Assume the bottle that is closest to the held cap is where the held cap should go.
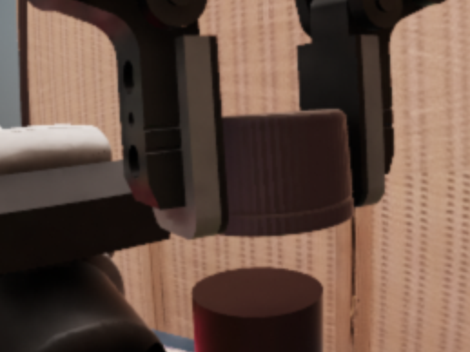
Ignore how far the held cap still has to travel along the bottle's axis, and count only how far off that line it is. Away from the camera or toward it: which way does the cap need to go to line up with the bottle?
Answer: toward
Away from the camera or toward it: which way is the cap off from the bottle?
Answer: away
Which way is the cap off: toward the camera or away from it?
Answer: Away from the camera, 3 mm.
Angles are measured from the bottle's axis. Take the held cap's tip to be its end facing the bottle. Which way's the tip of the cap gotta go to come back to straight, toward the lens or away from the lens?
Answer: Away
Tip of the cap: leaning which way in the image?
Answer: Right
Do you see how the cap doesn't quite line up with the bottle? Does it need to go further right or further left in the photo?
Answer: It needs to go further left.
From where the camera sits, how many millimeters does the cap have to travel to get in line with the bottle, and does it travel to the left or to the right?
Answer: 4 mm, to the left
